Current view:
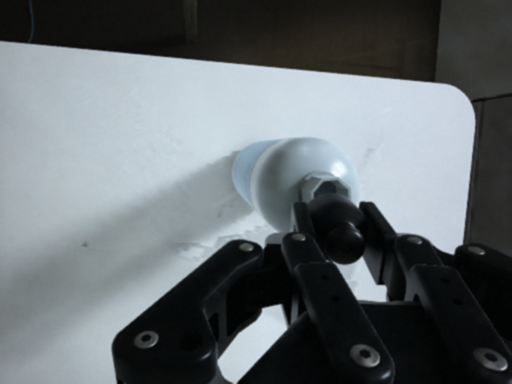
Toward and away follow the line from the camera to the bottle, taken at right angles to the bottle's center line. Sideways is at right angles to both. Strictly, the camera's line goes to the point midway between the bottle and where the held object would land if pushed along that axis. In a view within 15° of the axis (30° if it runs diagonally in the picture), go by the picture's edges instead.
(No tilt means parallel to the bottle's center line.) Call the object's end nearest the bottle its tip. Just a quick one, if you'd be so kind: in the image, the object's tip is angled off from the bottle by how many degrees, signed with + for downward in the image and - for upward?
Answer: -10.0°
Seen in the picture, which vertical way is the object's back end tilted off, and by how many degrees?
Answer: Down, 10.0°
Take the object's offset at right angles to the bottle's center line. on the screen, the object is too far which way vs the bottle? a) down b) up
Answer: a
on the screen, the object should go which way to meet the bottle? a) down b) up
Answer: b
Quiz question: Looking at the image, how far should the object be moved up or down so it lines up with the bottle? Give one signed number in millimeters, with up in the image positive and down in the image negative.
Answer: +10 mm
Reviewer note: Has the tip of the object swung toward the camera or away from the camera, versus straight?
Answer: The tip has swung 6.8° away from the camera.
